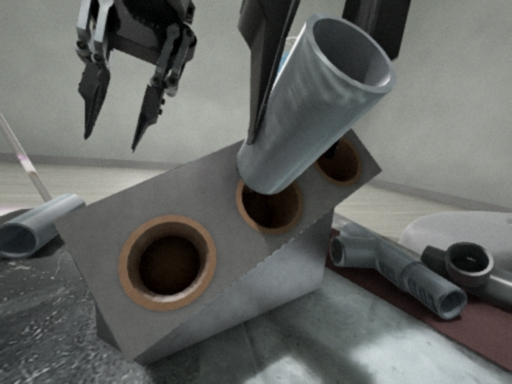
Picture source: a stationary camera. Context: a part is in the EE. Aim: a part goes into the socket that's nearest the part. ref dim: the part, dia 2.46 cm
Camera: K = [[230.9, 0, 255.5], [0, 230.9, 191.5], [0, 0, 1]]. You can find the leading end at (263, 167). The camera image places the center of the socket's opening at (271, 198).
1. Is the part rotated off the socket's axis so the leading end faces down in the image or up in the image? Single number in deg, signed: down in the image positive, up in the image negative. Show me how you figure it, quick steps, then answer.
Leading end at (263, 167)
50 mm back along its center line: (343, 63)
If it were straight, that would be at (342, 75)
The difference has a component of 14.0 px up in the image
At about 3.29 px/mm, that's 14.0 / 3.29 = 4.3 mm
Its tail end leans asin(4.3 / 50) = 5° that way, so its leading end points down in the image
Final answer: 5

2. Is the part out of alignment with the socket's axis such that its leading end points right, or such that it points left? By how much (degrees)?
1° left

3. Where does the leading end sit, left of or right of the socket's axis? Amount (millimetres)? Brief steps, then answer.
Leading end at (263, 167), socket at (271, 198)
Gap along the axis ≈ 8.9 mm
Pushed straight in, it lands at (257, 175)
Its miss has a component of 14.0 px left
Scale that way ≈ 2.09 px/mm
Offset = 14.0 / 2.09 = 6.7 mm
Final answer: 6.7 mm left

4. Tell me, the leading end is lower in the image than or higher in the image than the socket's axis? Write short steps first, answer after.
Leading end at (263, 167), socket at (271, 198)
Gap along the axis ≈ 8.9 mm
Pushed straight in, it lands at (257, 175)
Its miss has a component of 20.7 px up in the image
Scale that way ≈ 2.06 px/mm
Offset = 20.7 / 2.06 = 10.0 mm
Final answer: higher

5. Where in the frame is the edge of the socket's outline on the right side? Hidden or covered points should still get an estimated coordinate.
(298, 201)

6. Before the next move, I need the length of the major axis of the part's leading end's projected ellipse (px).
59

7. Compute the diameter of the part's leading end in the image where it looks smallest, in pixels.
47

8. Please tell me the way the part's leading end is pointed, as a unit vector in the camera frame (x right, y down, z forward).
[-0.35, 0.40, 0.85]

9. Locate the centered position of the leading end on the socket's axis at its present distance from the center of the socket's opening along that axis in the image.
(279, 191)
